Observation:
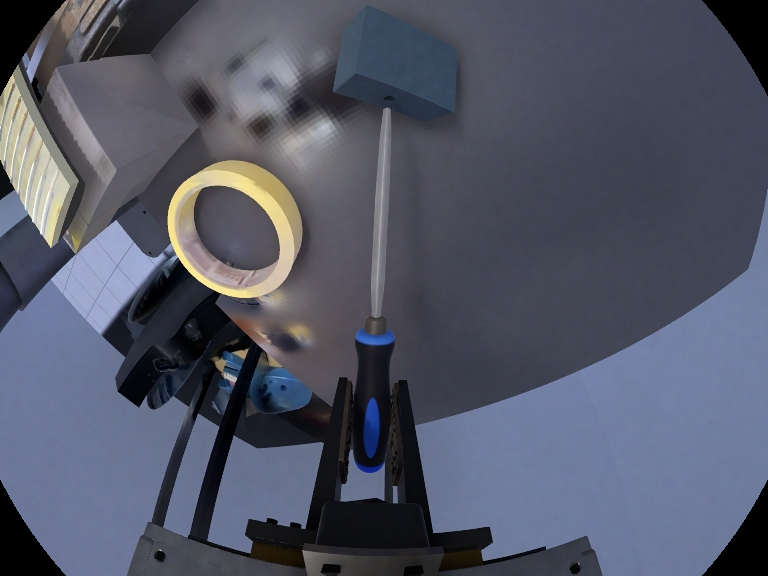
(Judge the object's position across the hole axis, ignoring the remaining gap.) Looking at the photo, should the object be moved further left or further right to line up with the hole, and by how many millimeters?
Further right, 1.0 mm
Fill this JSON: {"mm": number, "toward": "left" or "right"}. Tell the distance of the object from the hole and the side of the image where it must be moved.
{"mm": 1.0, "toward": "right"}
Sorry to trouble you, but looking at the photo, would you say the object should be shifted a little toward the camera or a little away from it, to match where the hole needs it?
away
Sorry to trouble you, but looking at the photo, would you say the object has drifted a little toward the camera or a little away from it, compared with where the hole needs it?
toward
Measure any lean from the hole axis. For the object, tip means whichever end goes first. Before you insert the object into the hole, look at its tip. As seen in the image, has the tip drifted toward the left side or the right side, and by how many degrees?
The left side, 2 degrees
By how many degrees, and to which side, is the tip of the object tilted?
2° to the left
